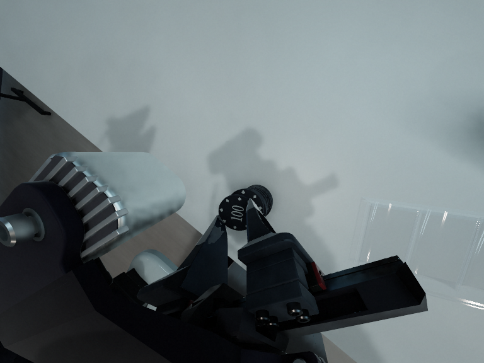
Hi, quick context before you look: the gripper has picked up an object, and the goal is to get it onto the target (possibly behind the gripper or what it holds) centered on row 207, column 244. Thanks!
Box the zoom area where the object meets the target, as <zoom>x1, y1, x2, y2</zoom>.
<zoom>200, 160, 300, 260</zoom>
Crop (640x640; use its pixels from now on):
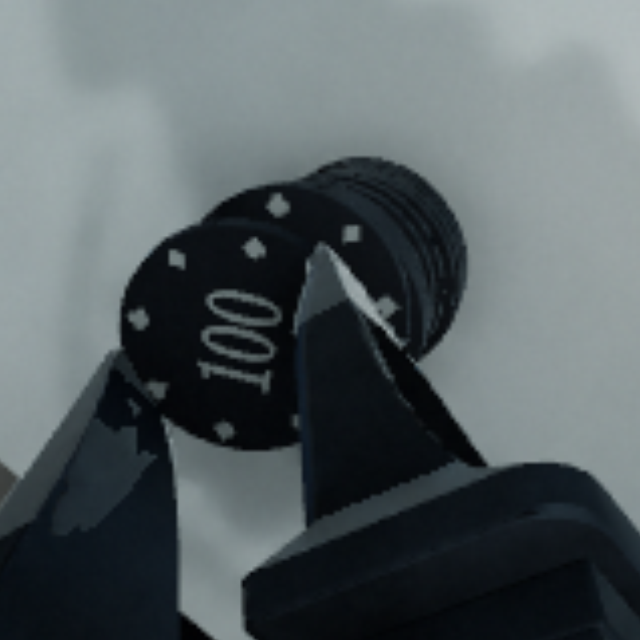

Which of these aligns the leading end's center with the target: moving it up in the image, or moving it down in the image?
Up

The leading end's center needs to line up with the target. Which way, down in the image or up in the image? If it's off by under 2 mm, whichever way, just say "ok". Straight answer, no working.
Up

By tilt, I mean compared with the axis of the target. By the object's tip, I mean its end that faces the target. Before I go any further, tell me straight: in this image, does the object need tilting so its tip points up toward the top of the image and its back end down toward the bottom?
No

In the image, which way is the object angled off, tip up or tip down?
Tip up

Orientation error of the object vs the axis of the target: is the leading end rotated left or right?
Left

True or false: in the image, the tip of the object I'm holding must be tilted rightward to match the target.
True
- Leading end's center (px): (243, 333)
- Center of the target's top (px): (286, 305)
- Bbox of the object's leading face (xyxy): [125, 218, 366, 440]
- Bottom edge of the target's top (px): (286, 422)
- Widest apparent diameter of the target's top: 247 px
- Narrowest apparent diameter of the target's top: 222 px
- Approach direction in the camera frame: [0.32, -0.13, 0.94]
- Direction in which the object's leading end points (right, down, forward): [0.19, -0.31, 0.93]
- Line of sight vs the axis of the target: 24 degrees
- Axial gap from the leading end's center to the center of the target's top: 4.9 mm
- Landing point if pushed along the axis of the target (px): (253, 323)
